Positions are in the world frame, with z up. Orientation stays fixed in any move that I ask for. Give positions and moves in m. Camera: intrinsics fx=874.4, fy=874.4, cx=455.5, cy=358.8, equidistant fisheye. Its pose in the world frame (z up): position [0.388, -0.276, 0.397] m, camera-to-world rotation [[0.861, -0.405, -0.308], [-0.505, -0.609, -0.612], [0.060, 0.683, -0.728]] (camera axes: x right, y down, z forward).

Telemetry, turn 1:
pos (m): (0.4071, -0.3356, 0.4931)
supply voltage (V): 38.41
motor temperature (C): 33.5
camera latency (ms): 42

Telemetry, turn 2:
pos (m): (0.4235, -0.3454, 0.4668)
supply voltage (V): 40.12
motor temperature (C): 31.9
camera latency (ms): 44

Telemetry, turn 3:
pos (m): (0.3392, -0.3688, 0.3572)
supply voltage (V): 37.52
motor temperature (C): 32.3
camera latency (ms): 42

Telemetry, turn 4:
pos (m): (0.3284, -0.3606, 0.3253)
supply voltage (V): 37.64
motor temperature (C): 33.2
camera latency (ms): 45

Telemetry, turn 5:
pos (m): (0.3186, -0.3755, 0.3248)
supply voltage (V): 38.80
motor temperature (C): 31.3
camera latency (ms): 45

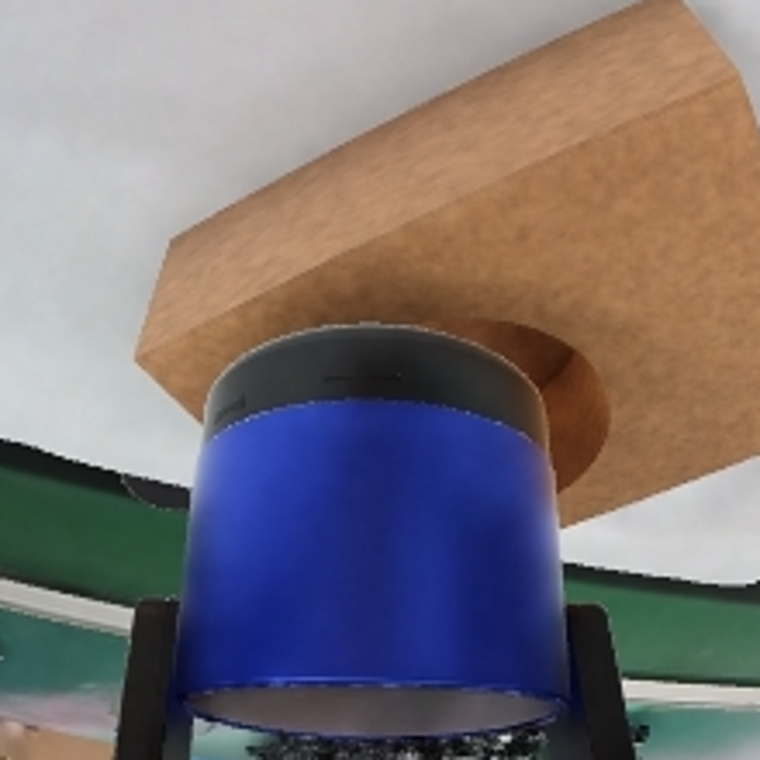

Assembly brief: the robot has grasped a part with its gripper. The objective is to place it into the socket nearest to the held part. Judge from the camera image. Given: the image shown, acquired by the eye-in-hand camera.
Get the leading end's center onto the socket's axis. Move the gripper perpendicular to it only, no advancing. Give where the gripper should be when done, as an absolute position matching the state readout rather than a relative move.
(0.3200, -0.4043, 0.3248)
